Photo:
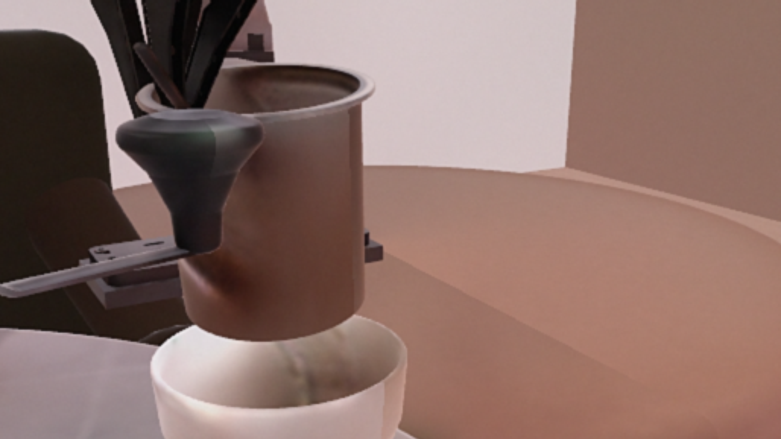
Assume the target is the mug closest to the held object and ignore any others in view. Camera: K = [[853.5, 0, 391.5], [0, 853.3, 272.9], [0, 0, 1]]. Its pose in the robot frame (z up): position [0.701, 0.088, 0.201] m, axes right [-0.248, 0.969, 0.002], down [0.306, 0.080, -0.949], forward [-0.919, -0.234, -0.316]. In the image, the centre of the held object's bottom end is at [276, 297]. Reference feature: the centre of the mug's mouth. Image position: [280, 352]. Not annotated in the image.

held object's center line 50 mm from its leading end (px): [265, 178]
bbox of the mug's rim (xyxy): [157, 309, 400, 407]
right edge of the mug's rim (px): [399, 345]
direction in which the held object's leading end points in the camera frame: [0.02, 0.90, 0.43]
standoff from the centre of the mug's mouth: 22 mm
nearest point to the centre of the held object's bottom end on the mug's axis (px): [278, 301]
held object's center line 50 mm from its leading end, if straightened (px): [271, 174]
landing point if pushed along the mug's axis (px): [278, 348]

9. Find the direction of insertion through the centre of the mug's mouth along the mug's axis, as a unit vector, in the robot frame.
[0.00, 0.00, -1.00]

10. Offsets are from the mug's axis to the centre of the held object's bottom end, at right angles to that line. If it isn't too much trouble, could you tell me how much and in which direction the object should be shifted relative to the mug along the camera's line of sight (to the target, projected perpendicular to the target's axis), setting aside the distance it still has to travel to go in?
4 mm toward the camera

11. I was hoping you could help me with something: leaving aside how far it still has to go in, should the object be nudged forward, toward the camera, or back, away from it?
forward

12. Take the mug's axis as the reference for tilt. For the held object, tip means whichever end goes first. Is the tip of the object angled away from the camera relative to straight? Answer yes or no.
yes

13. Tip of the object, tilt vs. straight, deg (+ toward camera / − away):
-7°

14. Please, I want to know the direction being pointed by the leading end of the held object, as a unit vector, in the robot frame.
[-0.13, -0.01, -0.99]

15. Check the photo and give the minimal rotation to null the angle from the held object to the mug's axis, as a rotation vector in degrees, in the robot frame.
[1, -7, 0]
